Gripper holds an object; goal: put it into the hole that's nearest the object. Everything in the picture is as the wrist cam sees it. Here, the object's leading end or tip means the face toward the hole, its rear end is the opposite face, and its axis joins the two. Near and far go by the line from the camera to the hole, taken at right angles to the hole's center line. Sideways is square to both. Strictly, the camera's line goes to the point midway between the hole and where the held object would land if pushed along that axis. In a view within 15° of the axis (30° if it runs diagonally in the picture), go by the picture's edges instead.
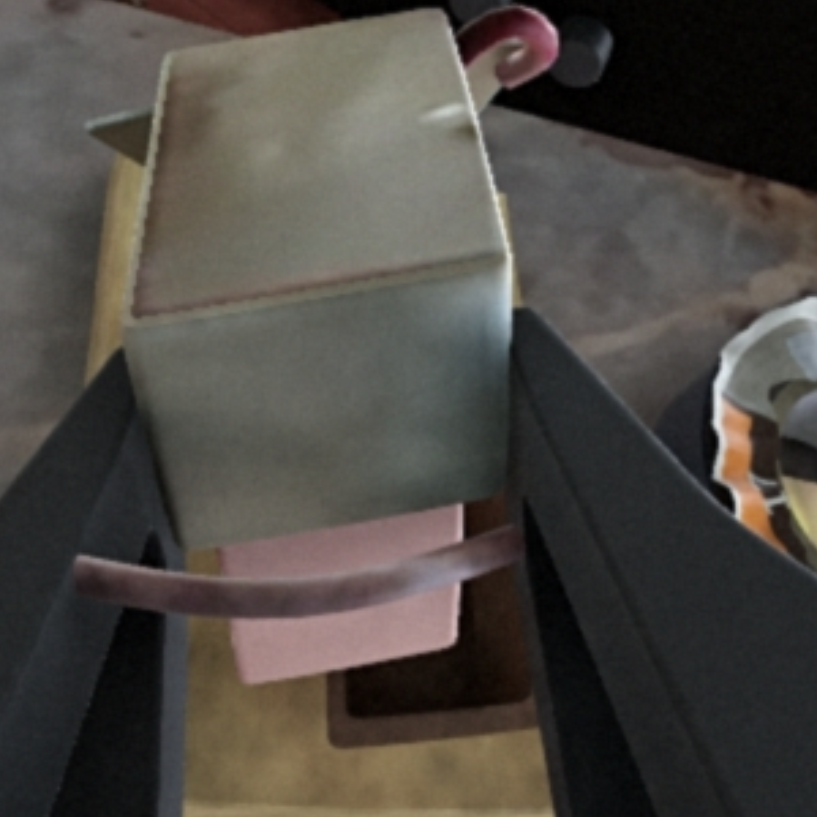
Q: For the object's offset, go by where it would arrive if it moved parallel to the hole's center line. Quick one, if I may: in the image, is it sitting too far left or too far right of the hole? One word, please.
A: left

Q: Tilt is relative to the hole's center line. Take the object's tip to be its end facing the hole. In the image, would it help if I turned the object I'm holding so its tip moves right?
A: No

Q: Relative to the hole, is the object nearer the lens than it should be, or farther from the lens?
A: Nearer
